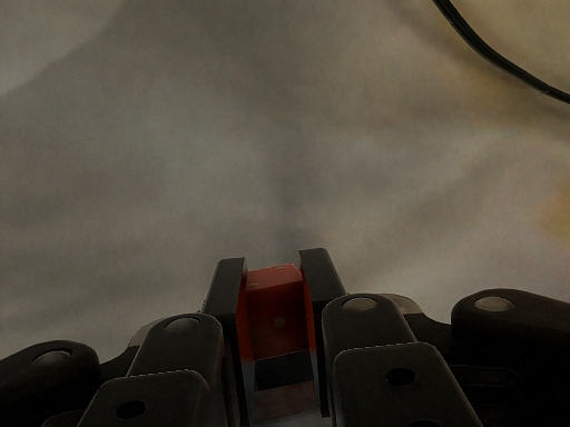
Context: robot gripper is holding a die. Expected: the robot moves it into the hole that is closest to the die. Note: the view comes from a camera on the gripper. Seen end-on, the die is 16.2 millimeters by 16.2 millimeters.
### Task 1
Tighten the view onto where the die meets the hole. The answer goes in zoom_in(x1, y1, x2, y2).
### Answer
zoom_in(180, 207, 400, 427)
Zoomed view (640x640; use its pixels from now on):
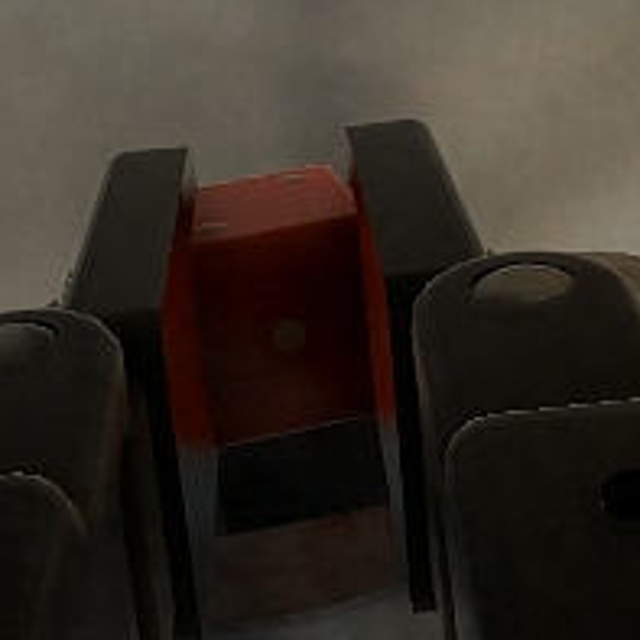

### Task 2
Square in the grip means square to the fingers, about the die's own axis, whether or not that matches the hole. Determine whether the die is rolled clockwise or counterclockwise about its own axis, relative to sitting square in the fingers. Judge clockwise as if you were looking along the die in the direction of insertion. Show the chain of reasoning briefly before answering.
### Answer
Across its leading end, its midline runs from [181, 415] to [376, 374]
Square in the fingers, that would run from [180, 406] to [379, 382]
So it's rolled about 12° counterclockwise
=> Counterclockwise

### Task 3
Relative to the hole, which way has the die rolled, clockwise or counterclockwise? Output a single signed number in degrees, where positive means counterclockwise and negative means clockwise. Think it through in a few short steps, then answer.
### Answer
Across its leading end, its midline runs from [181, 415] to [376, 374]
Matched to the hole, that would run from [181, 404] to [380, 384]
So it's rolled about 15° counterclockwise
=> 15

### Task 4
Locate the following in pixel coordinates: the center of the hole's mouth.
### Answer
[301, 465]

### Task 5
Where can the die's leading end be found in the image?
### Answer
[280, 394]

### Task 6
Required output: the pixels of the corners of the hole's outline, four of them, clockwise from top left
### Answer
[203, 435], [405, 395], [413, 500], [182, 545]

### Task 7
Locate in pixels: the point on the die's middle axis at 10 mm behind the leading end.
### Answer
[264, 276]

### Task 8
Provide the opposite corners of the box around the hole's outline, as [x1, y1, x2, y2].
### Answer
[182, 395, 413, 545]

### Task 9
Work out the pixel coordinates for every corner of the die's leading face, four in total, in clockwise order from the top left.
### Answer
[166, 377], [350, 339], [404, 413], [198, 458]

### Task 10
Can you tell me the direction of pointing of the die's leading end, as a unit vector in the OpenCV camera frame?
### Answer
[0.12, 0.97, 0.19]

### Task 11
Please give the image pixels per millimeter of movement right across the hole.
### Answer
12.4

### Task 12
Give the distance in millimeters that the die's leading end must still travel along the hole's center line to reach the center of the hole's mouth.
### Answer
6.4 mm

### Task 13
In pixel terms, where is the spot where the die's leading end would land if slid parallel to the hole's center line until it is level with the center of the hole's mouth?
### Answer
[298, 466]

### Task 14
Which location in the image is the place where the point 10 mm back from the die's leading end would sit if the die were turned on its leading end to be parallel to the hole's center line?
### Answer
[251, 279]
